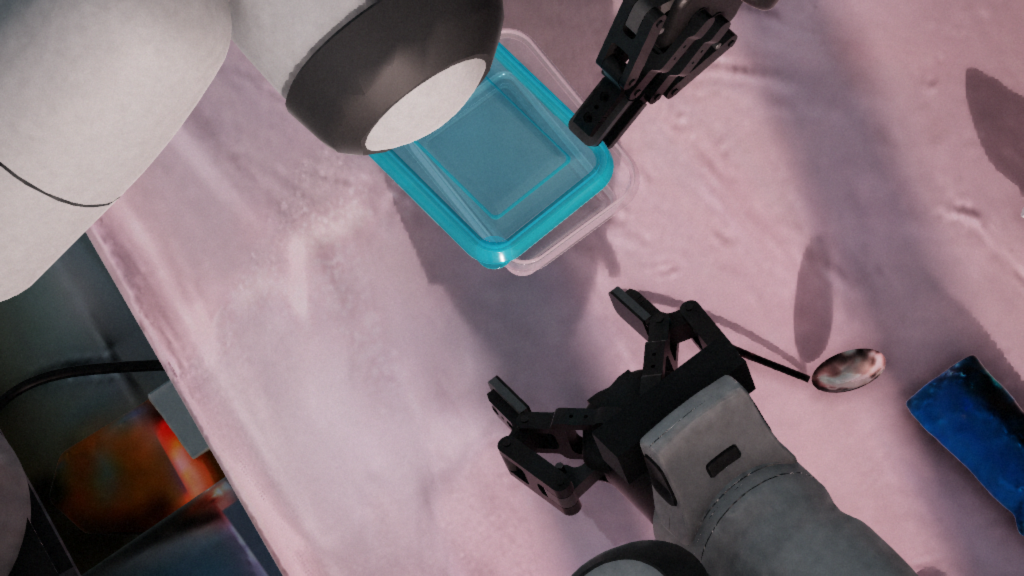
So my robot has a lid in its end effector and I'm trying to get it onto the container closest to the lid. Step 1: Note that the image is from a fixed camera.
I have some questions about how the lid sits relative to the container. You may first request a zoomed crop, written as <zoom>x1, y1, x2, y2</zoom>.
<zoom>270, 0, 790, 520</zoom>
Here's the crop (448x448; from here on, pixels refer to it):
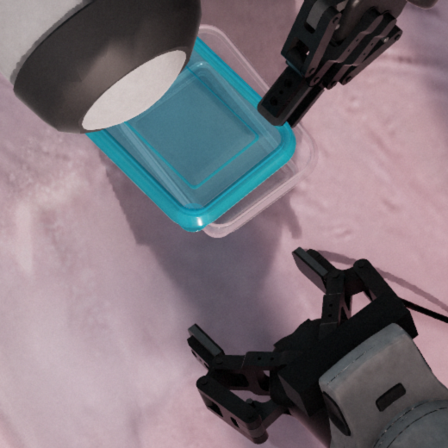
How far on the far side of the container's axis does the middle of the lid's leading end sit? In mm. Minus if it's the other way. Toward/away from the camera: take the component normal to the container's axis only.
-6.4
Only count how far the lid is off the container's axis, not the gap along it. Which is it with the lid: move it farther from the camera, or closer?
Move it farther from the camera, 6.4 mm.
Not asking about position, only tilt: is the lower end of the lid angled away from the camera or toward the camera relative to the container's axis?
Toward
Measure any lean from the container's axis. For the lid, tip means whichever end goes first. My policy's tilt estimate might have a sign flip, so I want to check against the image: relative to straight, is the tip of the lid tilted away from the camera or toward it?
The tip is tilted toward the camera.
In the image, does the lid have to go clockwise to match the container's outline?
Yes.
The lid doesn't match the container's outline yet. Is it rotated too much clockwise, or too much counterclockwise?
It's rotated too much counterclockwise.
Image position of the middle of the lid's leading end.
(180, 123)
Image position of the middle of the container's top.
(211, 124)
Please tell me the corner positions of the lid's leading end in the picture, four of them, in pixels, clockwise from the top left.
(52, 101), (169, 12), (309, 144), (191, 239)
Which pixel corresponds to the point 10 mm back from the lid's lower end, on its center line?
(180, 116)
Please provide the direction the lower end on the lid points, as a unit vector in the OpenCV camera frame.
[-0.01, 0.45, 0.89]
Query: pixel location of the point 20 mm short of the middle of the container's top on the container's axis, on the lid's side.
(212, 114)
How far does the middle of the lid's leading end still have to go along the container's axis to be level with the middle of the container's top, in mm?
16.0 mm
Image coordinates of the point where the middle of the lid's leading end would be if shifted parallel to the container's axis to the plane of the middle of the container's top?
(179, 131)
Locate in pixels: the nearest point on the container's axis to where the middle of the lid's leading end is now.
(212, 116)
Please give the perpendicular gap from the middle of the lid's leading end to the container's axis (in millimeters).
23.0
